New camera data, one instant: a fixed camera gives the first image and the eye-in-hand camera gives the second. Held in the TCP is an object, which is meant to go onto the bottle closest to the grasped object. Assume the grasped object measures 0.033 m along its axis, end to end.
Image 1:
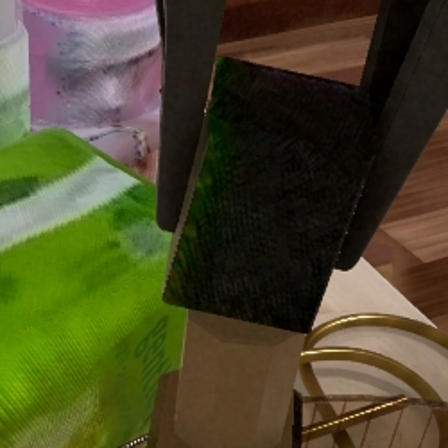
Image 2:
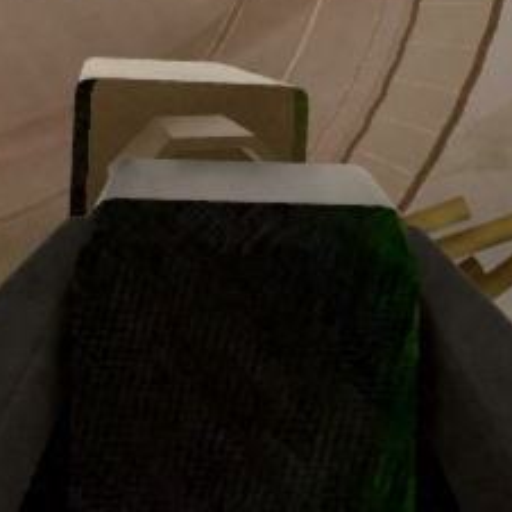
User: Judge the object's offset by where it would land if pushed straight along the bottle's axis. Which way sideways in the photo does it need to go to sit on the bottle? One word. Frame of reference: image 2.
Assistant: left
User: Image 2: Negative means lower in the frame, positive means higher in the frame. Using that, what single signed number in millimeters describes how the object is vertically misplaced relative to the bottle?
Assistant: -6.9 mm
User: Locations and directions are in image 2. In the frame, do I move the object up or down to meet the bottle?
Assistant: up
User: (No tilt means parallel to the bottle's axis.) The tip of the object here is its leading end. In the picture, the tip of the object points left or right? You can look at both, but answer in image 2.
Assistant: right
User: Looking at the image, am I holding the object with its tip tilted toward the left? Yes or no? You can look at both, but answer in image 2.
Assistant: No
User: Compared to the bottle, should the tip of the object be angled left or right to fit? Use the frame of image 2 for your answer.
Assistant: Left.
